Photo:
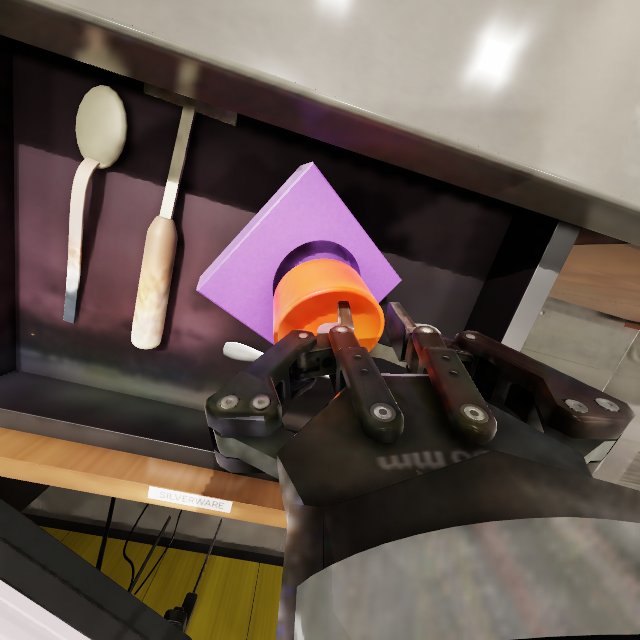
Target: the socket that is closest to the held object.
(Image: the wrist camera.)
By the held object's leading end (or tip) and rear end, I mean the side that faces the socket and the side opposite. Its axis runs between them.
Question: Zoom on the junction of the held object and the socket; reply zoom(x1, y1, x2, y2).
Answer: zoom(220, 220, 390, 390)
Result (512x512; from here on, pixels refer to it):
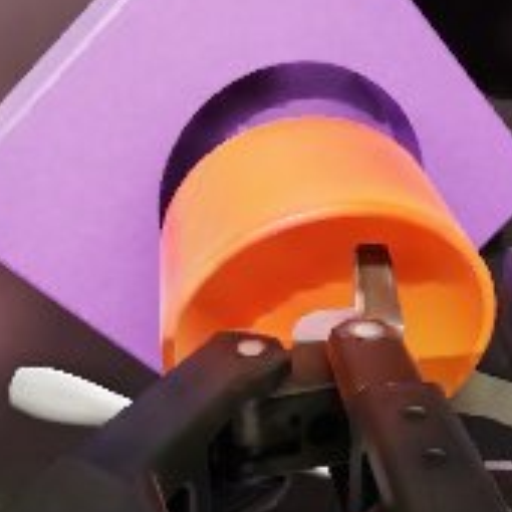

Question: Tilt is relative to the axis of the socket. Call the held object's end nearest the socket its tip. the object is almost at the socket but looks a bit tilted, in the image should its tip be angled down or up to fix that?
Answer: its tip should be angled down.

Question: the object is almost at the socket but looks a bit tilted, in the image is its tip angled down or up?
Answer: its tip is angled up.

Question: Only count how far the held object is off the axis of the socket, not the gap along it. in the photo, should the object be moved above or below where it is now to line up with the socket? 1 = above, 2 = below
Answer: 1

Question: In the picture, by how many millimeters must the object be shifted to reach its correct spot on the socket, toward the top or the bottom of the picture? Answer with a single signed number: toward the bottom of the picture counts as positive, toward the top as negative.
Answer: -4.2 mm
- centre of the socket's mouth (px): (298, 204)
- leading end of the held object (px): (298, 236)
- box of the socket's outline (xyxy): [158, 61, 424, 328]
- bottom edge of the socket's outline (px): (298, 327)
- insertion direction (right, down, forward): [-0.31, -0.42, 0.85]
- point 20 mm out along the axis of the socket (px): (329, 237)
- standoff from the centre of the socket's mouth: 7.6 mm
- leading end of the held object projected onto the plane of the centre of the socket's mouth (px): (288, 224)
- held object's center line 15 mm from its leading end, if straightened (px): (322, 263)
